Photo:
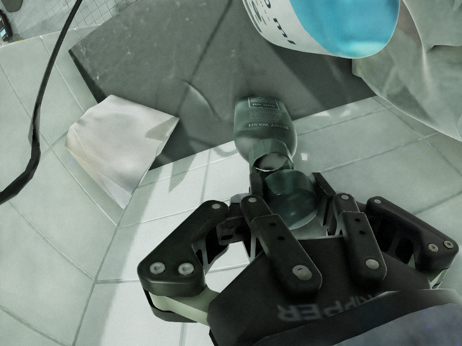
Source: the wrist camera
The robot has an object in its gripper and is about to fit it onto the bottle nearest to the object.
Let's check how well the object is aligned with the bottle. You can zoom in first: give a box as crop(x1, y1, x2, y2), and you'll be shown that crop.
crop(250, 140, 360, 250)
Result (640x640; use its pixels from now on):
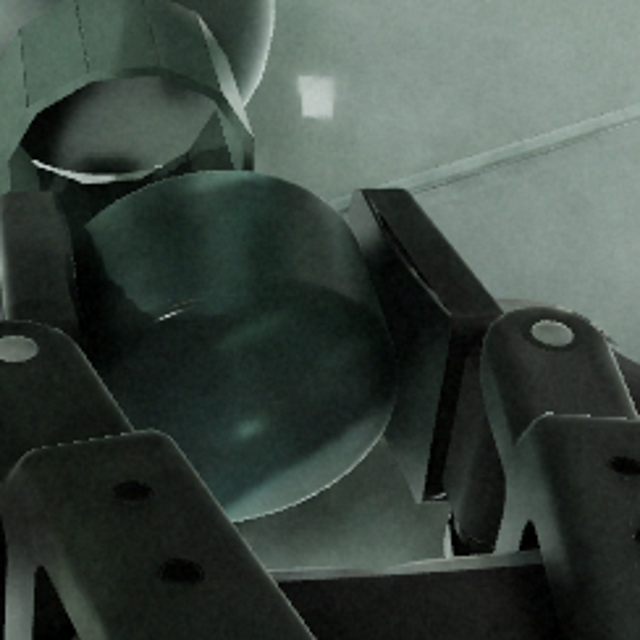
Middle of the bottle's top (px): (127, 178)
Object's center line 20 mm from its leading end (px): (234, 400)
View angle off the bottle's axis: 37 degrees
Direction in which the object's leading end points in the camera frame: [0.02, -0.57, 0.82]
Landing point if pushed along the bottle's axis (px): (188, 212)
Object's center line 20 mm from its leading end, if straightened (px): (233, 403)
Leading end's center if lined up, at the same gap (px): (141, 250)

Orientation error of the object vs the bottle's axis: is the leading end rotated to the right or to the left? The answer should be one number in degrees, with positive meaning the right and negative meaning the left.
0

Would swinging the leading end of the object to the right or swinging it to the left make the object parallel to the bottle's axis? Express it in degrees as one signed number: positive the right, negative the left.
0

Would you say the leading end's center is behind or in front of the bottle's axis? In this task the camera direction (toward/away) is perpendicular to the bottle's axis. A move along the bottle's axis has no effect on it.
Behind

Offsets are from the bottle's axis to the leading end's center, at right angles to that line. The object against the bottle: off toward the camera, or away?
away

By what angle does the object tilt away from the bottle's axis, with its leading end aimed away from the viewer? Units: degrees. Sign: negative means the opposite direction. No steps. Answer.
1

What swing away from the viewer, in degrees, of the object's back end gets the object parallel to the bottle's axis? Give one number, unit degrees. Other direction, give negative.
1

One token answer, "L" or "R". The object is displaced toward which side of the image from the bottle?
R

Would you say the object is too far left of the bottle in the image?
No
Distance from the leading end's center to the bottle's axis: 10.0 mm
